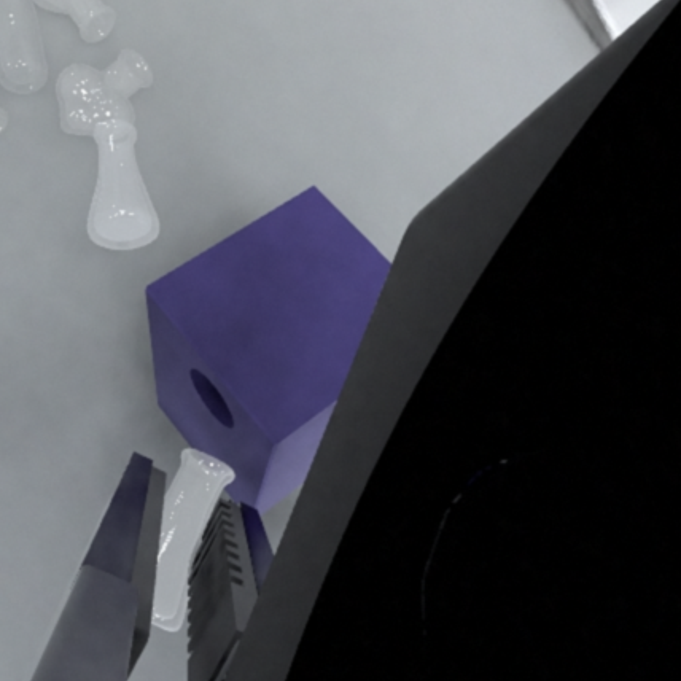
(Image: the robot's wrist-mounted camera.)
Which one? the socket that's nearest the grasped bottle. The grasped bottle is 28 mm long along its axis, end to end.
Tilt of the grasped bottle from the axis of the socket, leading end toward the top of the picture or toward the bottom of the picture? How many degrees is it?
26.5° up
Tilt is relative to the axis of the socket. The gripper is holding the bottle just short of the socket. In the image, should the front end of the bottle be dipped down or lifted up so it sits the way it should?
down
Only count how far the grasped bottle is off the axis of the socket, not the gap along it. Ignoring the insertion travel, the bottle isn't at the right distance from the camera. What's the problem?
It's too far from the camera.
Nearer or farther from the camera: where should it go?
nearer
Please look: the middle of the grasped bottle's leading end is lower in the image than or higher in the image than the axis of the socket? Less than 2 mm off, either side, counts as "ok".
lower
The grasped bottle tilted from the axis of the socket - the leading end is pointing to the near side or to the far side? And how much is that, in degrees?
4.6° to the far side
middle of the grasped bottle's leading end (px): [210, 461]
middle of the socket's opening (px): [211, 398]
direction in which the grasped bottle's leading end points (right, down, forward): [0.42, -0.83, 0.37]
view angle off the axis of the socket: 75.2°
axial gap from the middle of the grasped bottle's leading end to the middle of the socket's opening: 5 mm
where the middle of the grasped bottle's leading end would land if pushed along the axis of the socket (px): [230, 446]
